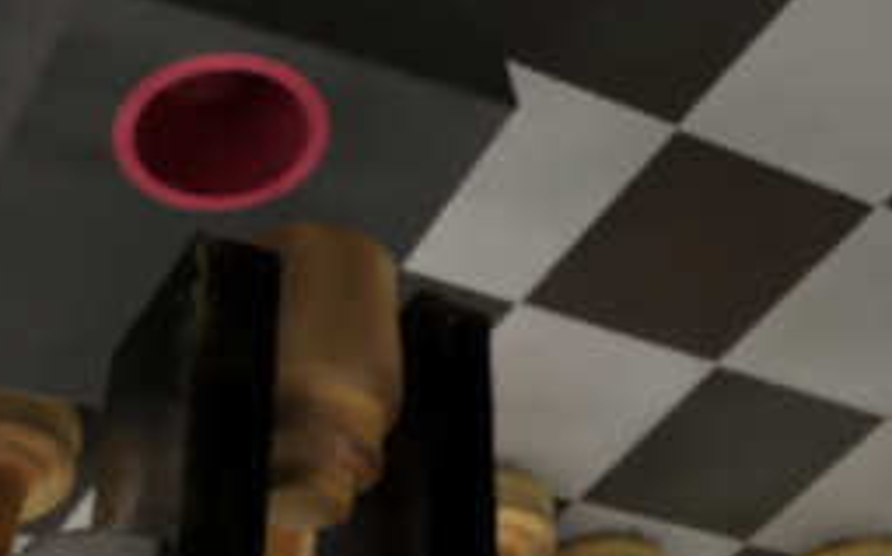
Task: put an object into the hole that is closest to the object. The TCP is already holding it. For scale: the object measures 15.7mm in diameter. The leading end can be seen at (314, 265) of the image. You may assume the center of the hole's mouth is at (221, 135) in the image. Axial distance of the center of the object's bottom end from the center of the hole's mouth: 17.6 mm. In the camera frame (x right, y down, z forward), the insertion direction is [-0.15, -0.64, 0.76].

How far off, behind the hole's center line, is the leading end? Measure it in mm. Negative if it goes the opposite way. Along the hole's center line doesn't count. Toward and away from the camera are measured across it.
0.6
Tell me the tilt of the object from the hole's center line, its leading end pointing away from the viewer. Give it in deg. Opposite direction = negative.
-7
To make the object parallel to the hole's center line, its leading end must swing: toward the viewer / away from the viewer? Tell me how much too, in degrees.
away, 7°
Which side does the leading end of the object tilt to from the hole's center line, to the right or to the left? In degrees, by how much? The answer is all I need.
right, 9°
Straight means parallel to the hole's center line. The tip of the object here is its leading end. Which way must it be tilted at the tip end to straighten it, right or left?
left
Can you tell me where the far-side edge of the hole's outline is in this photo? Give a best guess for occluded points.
(230, 196)
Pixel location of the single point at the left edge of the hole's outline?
(132, 146)
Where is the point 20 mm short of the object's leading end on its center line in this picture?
(305, 471)
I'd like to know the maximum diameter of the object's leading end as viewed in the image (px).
162 px
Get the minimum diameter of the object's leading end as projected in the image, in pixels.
92 px
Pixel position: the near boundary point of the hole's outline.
(212, 69)
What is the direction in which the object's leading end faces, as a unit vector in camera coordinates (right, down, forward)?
[-0.01, -0.73, 0.68]
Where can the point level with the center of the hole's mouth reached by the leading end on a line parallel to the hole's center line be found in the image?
(295, 130)
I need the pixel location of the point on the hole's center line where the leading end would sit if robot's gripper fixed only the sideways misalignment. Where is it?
(234, 271)
